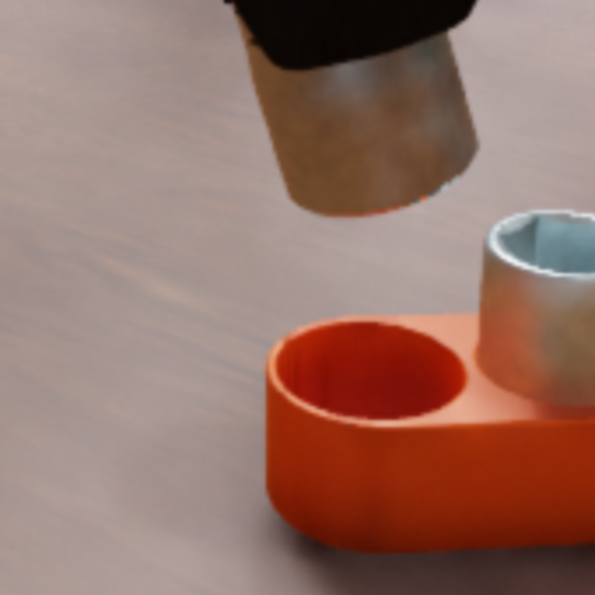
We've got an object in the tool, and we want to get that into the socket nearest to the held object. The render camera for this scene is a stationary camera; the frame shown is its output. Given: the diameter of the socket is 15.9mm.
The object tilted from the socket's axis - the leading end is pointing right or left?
Right
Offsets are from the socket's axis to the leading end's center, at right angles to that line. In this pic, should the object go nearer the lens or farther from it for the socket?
Farther
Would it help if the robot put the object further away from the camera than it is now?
Yes
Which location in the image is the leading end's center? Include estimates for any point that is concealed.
(383, 169)
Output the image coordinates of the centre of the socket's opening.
(370, 368)
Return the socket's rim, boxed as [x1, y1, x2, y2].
[277, 322, 464, 418]
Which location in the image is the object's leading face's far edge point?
(383, 127)
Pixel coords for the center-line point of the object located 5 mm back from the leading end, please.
(366, 113)
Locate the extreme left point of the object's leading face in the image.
(288, 190)
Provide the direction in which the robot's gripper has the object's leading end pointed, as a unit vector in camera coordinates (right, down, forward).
[0.29, 0.93, 0.24]
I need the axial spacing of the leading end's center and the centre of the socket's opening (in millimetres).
19 mm
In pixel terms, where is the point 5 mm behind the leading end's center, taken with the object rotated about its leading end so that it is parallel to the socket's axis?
(385, 110)
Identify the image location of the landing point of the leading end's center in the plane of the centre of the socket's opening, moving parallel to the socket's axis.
(374, 387)
